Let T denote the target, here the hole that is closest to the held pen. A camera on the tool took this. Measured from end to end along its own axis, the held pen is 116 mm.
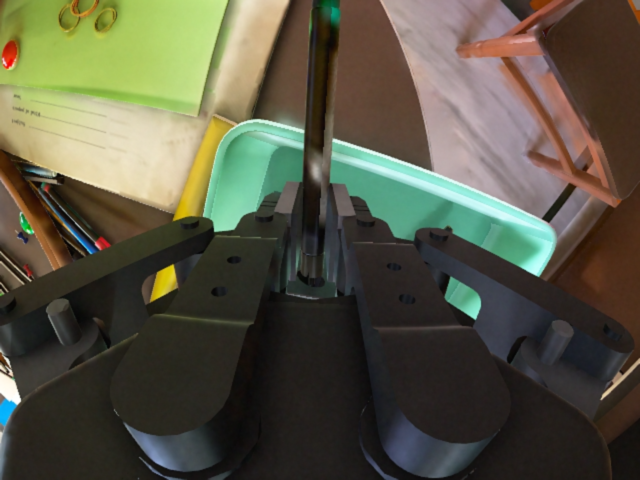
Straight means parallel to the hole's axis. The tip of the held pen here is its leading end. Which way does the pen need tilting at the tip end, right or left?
Left
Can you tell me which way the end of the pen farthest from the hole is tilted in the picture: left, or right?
Left
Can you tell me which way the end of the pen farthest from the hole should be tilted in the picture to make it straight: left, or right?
Right
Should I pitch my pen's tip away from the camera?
No.
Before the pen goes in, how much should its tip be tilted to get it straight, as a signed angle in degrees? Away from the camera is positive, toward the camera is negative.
-5°
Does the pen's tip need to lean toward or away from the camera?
It needs to lean toward the camera.
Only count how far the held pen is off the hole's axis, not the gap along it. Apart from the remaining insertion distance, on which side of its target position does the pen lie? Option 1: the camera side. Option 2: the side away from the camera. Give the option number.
1
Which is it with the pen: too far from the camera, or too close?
Too close to the camera, 6.8 mm.
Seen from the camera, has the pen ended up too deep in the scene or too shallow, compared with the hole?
Too shallow
